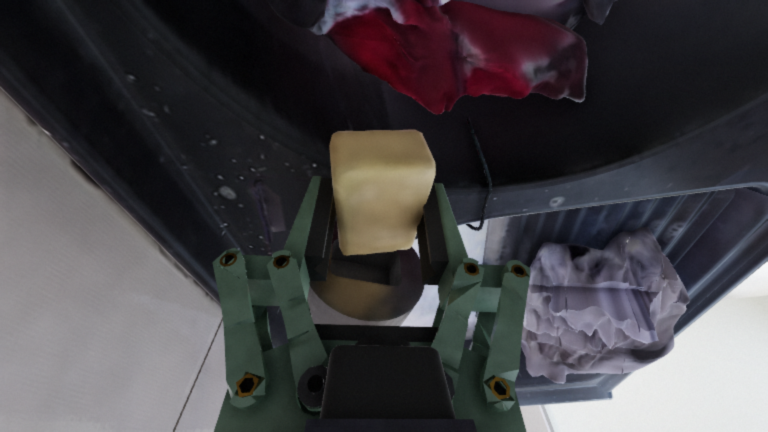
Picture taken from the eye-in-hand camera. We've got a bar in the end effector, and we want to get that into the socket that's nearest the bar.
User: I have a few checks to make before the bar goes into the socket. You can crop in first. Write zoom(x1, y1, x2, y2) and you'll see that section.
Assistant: zoom(250, 70, 510, 330)
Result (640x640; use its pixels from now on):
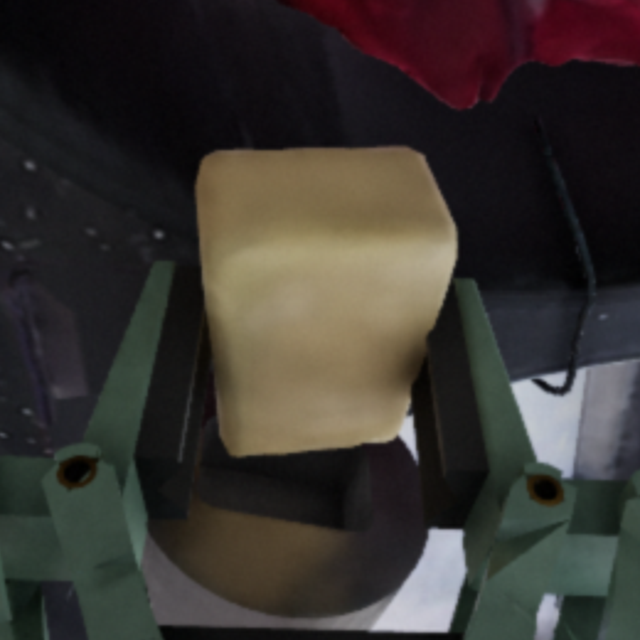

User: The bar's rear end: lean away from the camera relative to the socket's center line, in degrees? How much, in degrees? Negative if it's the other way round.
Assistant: -14

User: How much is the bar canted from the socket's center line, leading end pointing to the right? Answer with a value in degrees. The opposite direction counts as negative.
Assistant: 9

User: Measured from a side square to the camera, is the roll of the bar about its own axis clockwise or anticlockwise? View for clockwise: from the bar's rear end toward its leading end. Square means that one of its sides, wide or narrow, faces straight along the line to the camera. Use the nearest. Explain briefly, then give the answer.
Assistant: Across its leading end, its midline runs from (224, 415) to (384, 400)
Square to the camera, that would run from (225, 399) to (386, 416)
So it's rolled about 14° anticlockwise
Final answer: anticlockwise

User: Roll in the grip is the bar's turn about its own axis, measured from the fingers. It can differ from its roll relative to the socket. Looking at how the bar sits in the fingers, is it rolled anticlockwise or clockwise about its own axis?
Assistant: anticlockwise

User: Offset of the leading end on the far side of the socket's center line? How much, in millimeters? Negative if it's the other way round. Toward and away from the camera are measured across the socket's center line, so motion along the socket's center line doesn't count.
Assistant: 9.1

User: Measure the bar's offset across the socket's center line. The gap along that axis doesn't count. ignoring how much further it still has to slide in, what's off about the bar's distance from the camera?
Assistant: it's too far

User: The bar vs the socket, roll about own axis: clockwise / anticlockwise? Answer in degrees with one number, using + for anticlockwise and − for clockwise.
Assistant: 11

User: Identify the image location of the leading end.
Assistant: (306, 408)

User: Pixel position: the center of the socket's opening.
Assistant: (288, 471)

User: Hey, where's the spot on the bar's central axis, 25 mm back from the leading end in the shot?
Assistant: (312, 349)

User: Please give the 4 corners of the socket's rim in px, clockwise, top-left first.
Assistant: (207, 411), (367, 443), (375, 535), (193, 505)

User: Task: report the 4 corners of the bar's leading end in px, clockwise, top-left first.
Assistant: (221, 373), (373, 360), (395, 443), (229, 461)

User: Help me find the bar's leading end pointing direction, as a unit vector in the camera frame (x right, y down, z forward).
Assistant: [-0.09, 0.61, 0.79]

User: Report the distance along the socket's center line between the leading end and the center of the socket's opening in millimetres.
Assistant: 15.3 mm

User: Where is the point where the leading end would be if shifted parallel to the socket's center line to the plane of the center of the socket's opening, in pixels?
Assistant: (290, 445)

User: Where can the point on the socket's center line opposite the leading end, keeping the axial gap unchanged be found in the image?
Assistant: (304, 434)
